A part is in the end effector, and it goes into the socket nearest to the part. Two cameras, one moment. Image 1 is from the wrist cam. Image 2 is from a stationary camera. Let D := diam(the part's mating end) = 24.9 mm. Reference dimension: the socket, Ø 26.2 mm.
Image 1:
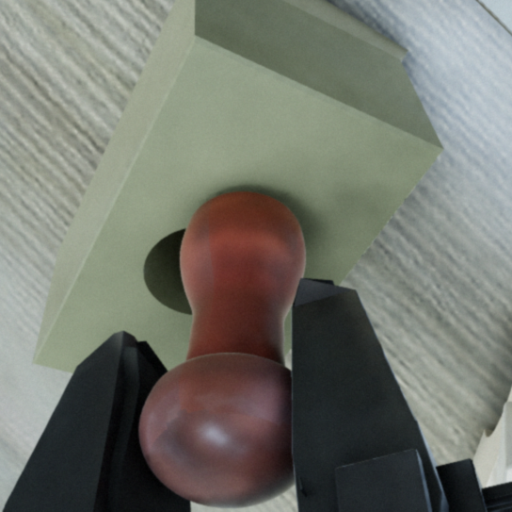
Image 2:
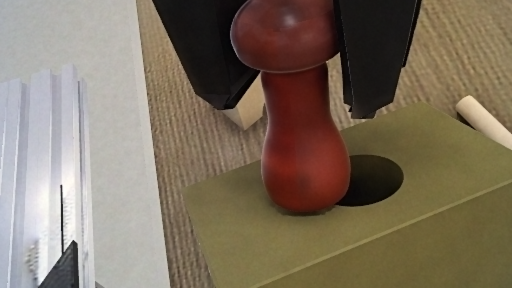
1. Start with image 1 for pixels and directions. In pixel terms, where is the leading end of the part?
(244, 236)
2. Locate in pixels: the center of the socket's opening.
(204, 273)
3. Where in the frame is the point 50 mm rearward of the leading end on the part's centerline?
(229, 446)
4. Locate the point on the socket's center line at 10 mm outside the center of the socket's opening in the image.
(205, 305)
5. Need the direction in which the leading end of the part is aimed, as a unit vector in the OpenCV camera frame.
[-0.02, -0.61, 0.79]
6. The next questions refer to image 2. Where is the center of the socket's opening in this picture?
(357, 178)
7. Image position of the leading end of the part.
(307, 185)
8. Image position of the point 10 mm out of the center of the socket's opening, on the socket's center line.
(352, 149)
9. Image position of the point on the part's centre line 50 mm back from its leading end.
(287, 18)
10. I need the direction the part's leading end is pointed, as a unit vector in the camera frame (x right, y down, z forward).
[0.15, 0.83, 0.54]
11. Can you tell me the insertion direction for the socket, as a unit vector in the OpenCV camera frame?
[0.22, 0.85, 0.48]
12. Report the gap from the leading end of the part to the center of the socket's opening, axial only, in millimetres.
2.3 mm
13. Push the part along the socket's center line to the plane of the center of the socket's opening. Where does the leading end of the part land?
(308, 192)
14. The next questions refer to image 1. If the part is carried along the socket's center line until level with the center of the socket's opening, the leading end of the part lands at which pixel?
(244, 229)
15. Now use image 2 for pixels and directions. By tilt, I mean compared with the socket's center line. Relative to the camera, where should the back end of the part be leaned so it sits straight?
Away from the camera
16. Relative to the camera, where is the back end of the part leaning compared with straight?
Toward the camera
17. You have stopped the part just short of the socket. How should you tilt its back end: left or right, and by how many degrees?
Left, 4°
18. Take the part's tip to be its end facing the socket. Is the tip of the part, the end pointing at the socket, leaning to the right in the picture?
No
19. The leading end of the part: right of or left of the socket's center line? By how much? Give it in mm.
Left, 14.4 mm
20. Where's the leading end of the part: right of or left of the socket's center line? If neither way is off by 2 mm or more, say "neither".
Left
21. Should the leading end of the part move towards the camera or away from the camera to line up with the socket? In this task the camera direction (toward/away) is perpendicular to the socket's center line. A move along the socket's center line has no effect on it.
Away
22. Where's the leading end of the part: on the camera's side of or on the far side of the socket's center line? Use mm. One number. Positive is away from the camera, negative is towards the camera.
-3.0
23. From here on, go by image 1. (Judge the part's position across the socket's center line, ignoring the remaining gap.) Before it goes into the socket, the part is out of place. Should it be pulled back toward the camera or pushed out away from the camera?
Pushed out
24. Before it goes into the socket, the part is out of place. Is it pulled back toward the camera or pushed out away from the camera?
Pulled back
